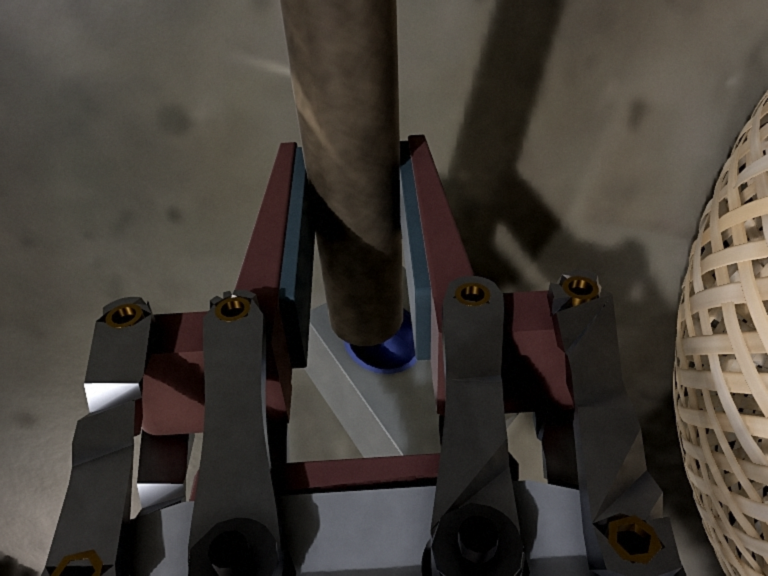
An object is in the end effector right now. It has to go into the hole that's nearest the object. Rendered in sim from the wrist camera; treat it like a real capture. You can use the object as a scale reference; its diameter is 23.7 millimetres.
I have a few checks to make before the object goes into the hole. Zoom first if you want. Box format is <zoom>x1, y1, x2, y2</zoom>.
<zoom>140, 80, 520, 460</zoom>
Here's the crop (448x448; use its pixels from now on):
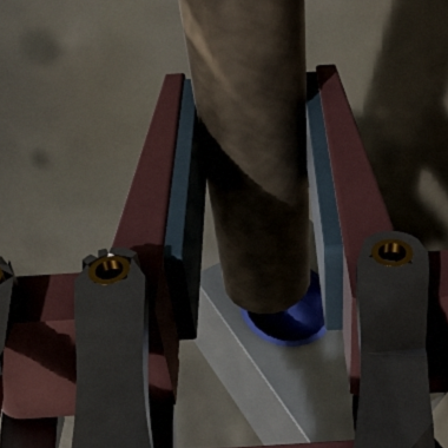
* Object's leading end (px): (267, 281)
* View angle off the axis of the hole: 32 degrees
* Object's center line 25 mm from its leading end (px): (262, 223)
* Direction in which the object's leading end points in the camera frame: [0.03, 0.62, 0.79]
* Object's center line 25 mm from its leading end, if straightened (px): (279, 228)
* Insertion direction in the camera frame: [-0.14, 0.57, 0.81]
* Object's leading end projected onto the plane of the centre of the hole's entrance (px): (259, 313)
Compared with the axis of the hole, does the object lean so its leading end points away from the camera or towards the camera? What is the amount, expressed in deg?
1 degree towards
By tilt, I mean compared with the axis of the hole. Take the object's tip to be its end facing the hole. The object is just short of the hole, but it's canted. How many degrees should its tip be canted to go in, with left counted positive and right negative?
+10°
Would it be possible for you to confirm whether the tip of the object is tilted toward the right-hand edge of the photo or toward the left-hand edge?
It is tilted toward the right-hand edge.
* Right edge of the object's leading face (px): (308, 287)
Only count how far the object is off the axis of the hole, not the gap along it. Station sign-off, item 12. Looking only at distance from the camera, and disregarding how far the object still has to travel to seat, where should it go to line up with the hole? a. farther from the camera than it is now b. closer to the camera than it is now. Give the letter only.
a
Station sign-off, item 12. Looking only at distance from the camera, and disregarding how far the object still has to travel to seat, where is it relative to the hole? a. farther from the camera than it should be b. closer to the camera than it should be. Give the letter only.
b
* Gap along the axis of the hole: 17.9 mm
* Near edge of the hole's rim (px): (278, 339)
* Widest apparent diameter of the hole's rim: 85 px
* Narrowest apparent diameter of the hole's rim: 72 px
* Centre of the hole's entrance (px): (287, 302)
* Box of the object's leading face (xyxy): [225, 248, 309, 316]
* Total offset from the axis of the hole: 9.4 mm
